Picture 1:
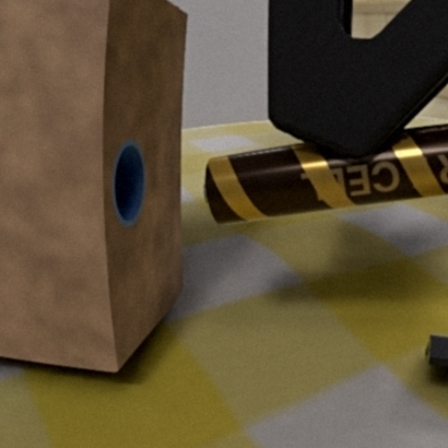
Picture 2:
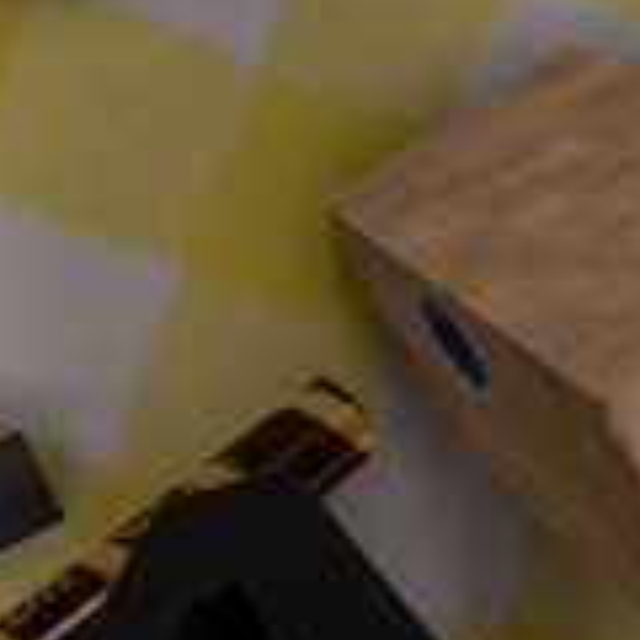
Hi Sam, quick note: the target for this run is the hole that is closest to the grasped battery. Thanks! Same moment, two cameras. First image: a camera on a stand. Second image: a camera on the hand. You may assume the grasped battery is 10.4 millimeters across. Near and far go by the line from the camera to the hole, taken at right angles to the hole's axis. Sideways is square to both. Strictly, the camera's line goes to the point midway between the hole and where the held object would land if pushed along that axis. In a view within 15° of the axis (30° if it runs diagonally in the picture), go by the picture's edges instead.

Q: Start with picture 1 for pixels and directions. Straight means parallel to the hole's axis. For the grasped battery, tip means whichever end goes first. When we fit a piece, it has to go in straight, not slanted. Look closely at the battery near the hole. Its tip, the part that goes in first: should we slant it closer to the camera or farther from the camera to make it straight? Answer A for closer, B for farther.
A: A
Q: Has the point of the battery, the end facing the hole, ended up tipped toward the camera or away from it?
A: Away from it
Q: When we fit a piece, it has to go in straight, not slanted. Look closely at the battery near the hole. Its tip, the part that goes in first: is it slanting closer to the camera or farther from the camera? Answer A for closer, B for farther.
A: B
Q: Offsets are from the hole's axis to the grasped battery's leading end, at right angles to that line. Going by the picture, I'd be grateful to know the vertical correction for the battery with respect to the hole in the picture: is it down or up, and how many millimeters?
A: Up, 1 mm
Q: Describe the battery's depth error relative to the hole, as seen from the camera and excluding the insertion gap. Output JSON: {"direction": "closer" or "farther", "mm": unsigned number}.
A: {"direction": "farther", "mm": 1}
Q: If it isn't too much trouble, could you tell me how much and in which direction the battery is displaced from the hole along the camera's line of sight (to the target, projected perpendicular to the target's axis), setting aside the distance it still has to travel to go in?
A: 1 mm away from the camera
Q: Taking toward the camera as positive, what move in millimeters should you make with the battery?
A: 1 mm
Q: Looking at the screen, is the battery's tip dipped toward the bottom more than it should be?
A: Yes
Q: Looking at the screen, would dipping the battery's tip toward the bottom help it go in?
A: No
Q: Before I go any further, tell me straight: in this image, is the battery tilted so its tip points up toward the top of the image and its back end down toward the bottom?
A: No
